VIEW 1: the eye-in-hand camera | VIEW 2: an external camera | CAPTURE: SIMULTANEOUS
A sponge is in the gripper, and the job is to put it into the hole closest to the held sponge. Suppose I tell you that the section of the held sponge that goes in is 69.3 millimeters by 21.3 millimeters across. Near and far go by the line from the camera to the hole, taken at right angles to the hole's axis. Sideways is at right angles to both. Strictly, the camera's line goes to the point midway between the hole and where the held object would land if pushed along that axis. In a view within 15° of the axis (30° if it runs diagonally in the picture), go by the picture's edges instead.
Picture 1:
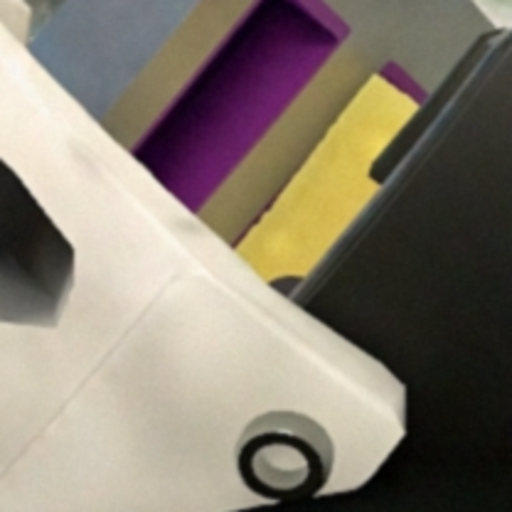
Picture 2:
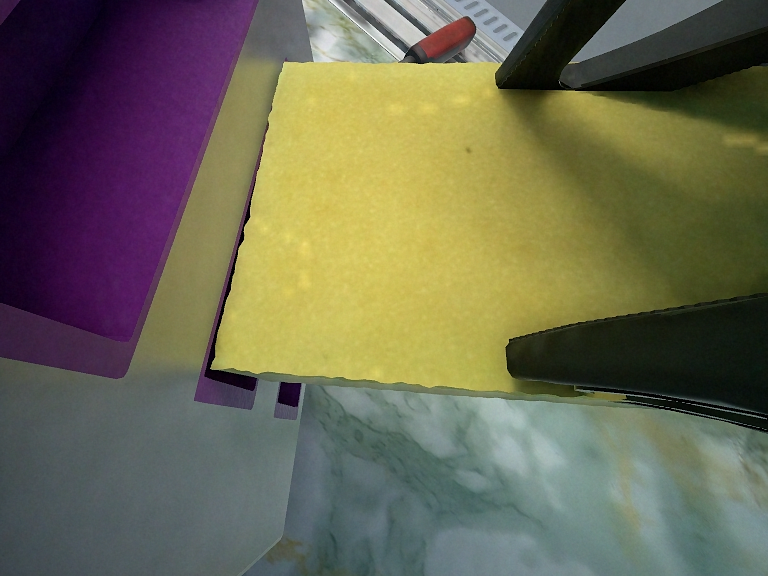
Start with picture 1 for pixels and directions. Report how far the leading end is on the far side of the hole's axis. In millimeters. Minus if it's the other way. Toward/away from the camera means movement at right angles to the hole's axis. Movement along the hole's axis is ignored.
-2.2
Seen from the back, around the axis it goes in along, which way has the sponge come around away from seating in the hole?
Counterclockwise
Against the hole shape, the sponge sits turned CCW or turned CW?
CCW
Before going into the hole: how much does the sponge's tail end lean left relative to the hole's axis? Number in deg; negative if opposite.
1
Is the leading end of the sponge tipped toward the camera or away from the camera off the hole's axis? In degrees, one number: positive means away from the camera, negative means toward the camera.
2
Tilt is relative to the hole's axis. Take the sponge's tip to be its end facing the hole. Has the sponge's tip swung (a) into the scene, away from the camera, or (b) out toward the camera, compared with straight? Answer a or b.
a
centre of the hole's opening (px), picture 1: (314, 203)
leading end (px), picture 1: (312, 200)
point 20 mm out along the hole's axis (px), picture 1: (358, 251)
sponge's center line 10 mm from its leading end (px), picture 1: (331, 223)
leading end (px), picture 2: (270, 216)
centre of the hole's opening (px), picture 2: (269, 223)
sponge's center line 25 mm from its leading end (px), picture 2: (384, 220)
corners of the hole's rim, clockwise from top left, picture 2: (284, 69), (305, 144), (253, 393), (202, 375)
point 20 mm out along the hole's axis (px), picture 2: (358, 228)
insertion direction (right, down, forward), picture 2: [-1.00, -0.06, 0.03]
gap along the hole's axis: 0.7 mm
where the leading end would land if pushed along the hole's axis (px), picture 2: (267, 216)
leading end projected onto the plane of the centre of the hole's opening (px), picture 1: (311, 198)
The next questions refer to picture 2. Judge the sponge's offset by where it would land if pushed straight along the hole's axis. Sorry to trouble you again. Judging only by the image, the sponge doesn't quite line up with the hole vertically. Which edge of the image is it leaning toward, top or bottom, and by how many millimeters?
Top, 1.6 mm
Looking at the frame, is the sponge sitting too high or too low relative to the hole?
Too high
